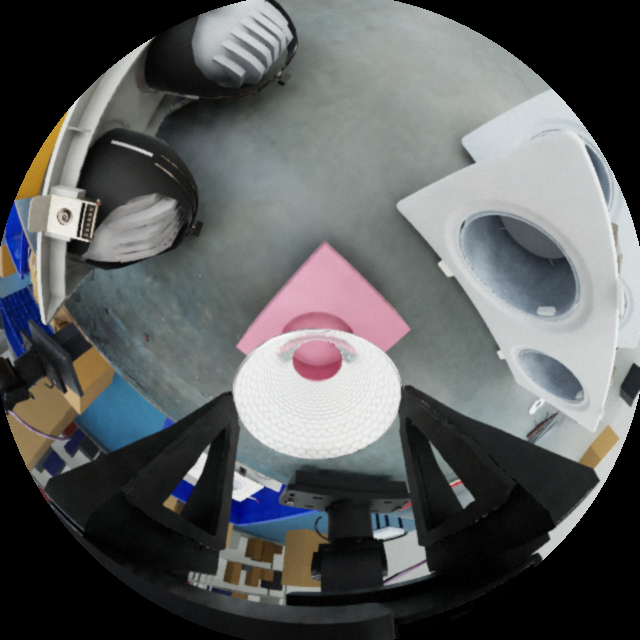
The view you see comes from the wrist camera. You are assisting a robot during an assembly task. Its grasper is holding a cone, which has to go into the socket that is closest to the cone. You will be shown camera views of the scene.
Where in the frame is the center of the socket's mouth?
(317, 348)

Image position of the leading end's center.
(317, 361)

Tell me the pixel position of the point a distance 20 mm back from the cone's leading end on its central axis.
(317, 381)

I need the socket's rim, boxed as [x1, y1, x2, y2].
[278, 311, 356, 379]

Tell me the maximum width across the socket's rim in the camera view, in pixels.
79 px

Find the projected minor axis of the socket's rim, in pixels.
68 px

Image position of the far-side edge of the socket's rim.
(315, 379)

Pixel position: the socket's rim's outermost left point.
(278, 346)

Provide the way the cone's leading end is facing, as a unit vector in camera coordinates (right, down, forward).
[-0.01, -0.34, 0.94]

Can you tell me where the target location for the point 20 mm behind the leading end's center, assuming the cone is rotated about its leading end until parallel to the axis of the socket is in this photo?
(316, 383)

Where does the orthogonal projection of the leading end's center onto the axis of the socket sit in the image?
(315, 370)

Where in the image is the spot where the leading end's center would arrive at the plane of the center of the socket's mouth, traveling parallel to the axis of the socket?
(318, 340)

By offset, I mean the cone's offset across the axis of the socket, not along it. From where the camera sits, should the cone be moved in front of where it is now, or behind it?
behind

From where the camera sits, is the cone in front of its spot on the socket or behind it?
in front

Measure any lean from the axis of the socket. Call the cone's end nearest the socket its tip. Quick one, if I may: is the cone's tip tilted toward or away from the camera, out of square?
Away

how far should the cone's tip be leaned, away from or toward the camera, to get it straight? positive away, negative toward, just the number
-4°
